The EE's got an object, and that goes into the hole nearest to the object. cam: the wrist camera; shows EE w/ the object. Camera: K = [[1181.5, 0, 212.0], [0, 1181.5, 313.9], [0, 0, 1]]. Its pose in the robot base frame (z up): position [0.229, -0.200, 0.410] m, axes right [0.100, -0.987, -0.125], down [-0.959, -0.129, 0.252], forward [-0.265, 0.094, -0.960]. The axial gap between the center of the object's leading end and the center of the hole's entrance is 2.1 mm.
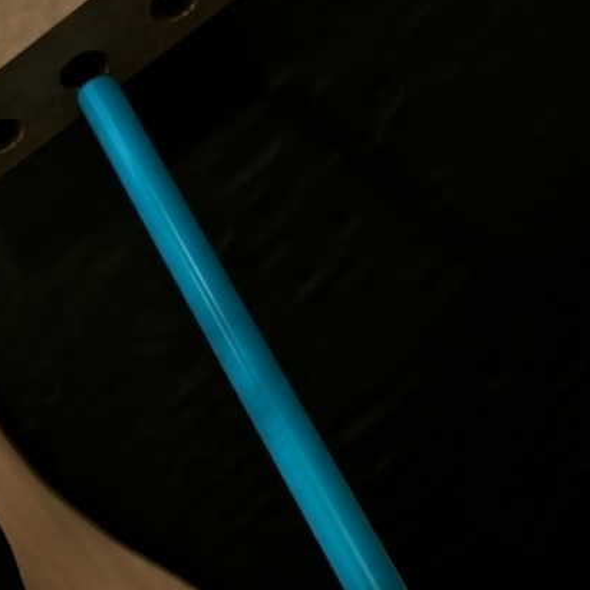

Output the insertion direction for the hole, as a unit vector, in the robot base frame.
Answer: [0.62, 0.58, -0.53]

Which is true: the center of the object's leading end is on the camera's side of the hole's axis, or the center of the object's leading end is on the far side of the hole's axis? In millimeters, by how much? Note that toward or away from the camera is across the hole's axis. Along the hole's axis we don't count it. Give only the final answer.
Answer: 2.7 mm to the far side

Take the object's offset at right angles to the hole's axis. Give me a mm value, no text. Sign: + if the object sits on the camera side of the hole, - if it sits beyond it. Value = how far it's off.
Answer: -2.7

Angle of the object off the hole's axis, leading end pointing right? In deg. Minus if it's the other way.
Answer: 0

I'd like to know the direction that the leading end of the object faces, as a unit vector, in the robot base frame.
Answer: [0.62, 0.58, -0.53]

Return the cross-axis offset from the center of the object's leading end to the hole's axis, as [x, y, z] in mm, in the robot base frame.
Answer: [1.5, 0.5, 2.2]
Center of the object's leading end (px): (95, 88)
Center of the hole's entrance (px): (85, 70)
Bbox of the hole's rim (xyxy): [60, 50, 110, 90]
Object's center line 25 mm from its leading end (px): (160, 204)
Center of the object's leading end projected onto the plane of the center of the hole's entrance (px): (90, 79)
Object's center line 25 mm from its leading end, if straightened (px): (160, 204)
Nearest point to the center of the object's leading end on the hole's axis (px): (90, 80)
